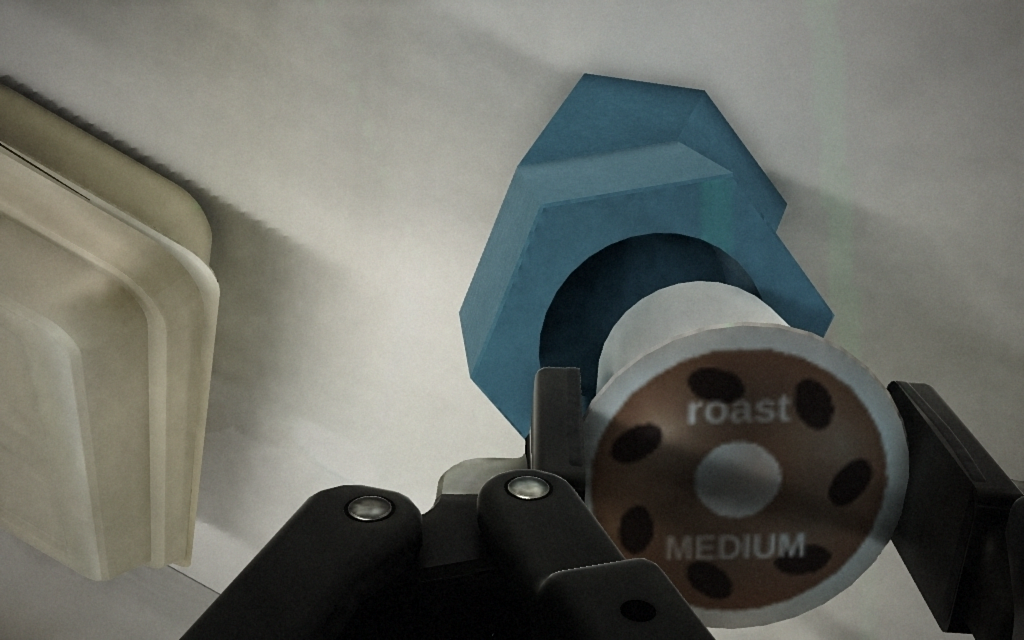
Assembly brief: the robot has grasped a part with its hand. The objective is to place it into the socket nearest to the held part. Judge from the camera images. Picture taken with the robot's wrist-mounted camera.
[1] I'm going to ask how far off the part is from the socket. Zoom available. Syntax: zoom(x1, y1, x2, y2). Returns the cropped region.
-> zoom(464, 70, 1024, 630)
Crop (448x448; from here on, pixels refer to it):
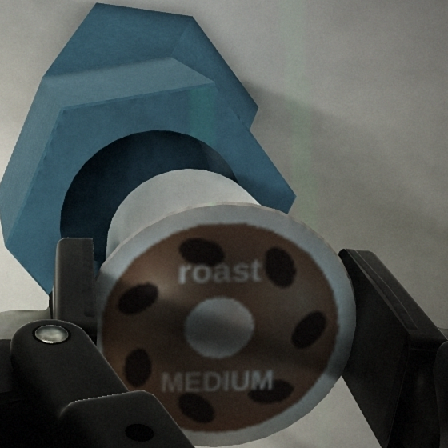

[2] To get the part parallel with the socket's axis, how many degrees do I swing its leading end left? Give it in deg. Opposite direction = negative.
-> +7

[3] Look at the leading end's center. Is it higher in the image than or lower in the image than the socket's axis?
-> Lower

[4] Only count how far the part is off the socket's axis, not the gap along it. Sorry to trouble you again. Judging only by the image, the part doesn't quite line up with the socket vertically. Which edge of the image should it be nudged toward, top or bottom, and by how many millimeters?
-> Top, 3.8 mm

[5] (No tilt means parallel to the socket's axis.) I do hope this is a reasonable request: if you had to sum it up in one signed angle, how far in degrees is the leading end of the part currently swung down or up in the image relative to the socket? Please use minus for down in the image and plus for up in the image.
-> +2°

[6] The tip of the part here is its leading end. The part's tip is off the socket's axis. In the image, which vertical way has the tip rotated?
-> Up
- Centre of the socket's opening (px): (152, 221)
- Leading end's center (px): (184, 241)
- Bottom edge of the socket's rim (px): (148, 307)
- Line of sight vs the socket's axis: 24°
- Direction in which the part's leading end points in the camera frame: [0.02, -0.34, 0.94]
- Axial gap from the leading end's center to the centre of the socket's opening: 3.8 mm
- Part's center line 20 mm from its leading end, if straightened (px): (209, 274)
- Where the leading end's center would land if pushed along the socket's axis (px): (180, 235)
